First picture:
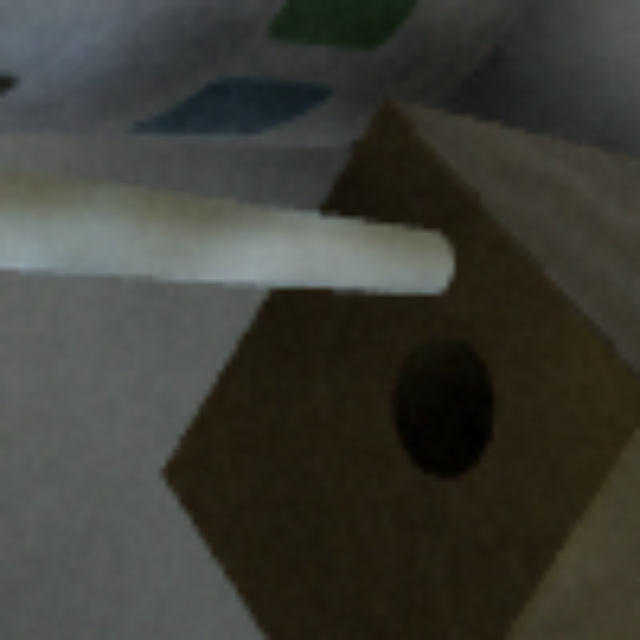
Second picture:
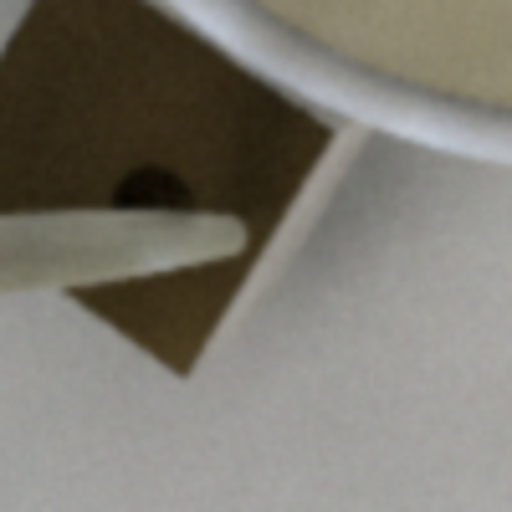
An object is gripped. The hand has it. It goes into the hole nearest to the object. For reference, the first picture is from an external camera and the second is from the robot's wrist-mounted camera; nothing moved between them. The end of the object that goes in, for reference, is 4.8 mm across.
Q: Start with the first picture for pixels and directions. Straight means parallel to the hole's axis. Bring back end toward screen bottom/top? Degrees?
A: Toward screen top, 3°
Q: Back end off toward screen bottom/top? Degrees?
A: Toward screen bottom, 3°
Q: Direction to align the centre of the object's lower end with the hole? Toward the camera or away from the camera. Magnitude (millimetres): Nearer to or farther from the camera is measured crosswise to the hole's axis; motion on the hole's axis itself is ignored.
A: Away, 1.8 mm
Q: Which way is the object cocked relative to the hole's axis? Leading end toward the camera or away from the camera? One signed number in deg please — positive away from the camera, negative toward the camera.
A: -5
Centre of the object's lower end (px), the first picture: (437, 263)
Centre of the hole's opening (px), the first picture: (442, 405)
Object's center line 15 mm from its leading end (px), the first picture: (229, 241)
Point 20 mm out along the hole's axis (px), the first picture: (185, 368)
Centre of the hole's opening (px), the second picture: (152, 209)
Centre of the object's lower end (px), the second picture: (230, 234)
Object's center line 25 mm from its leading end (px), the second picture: (160, 240)
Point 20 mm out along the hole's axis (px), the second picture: (108, 235)
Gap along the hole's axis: 3.3 mm
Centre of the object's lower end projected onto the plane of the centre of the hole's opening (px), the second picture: (236, 230)
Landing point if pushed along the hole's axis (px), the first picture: (476, 270)
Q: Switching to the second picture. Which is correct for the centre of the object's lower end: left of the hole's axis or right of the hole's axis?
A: Right
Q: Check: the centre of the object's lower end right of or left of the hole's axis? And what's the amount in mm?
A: Right, 7.4 mm
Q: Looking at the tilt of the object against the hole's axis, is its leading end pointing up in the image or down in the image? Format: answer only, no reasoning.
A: Down
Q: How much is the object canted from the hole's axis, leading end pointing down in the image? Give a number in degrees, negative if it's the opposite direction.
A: 5
